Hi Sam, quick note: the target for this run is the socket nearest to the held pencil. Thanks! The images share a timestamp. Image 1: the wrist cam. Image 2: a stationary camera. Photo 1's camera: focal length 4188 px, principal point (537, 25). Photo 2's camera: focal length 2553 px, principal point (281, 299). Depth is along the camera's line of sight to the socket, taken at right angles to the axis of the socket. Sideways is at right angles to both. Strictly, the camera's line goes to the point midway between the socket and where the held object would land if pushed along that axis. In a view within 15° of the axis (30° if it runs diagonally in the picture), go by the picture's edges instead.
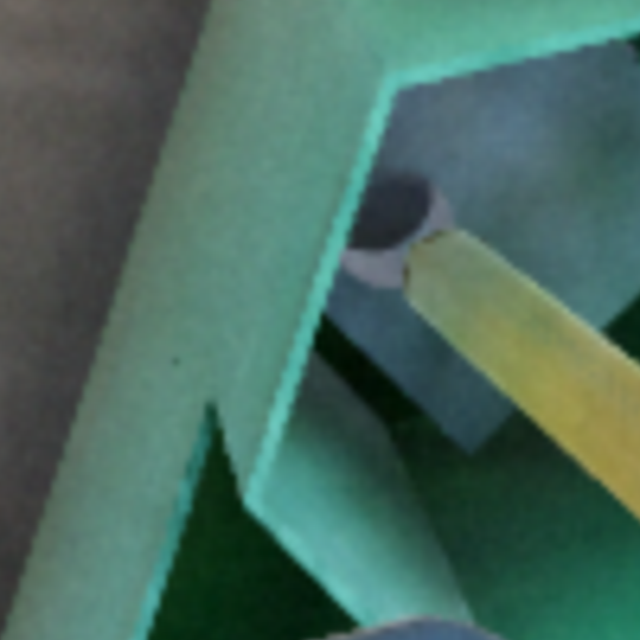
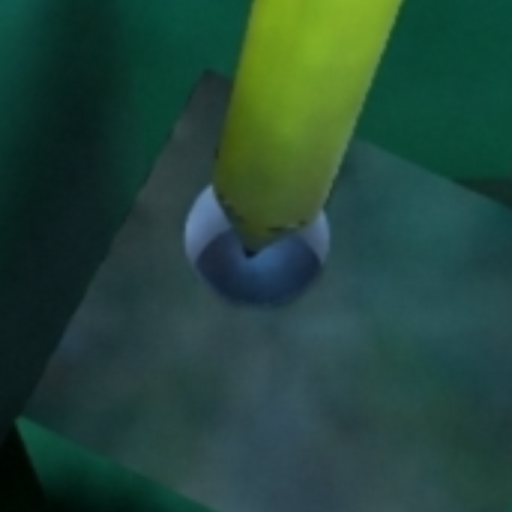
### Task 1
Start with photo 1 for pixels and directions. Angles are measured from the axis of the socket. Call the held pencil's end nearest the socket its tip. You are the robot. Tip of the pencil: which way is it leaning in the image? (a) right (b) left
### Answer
b
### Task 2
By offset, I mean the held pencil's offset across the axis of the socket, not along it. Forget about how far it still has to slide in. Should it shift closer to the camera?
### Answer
Yes
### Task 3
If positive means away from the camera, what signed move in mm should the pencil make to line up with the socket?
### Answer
-1.5 mm
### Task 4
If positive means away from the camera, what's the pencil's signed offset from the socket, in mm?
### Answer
+1.5 mm
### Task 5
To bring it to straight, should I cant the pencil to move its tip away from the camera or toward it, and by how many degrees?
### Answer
Tip toward the camera, 3°
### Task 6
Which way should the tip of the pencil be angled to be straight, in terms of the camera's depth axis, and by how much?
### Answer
Toward the camera, 3°
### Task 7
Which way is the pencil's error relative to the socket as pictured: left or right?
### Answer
Right
